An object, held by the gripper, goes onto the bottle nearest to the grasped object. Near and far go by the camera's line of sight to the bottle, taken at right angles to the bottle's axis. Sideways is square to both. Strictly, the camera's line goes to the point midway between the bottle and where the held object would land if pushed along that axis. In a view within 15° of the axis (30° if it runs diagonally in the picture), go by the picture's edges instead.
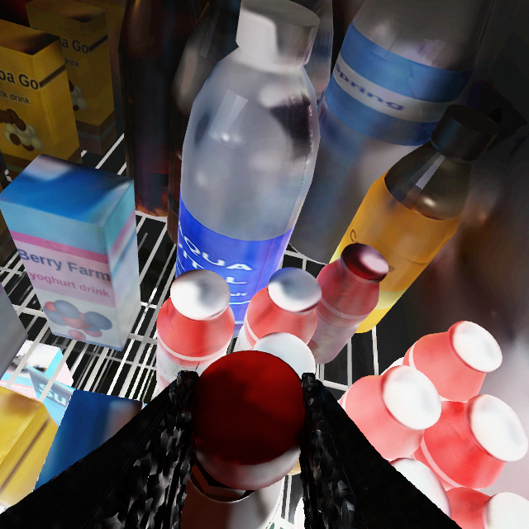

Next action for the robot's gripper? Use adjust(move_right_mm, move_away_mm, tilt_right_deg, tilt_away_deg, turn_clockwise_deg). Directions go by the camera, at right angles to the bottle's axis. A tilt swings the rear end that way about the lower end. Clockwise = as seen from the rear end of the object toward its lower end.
adjust(-1.8, -3.6, 12, 1, 0)

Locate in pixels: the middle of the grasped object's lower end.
[249, 425]

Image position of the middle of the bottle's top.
[233, 439]

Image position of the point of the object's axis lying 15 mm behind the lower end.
[249, 401]

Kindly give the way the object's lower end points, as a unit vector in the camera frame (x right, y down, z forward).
[-0.03, 0.71, 0.71]

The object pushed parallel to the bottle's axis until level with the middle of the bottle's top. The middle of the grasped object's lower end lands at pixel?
[245, 431]

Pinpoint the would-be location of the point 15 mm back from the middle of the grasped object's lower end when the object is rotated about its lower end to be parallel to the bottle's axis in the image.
[260, 406]
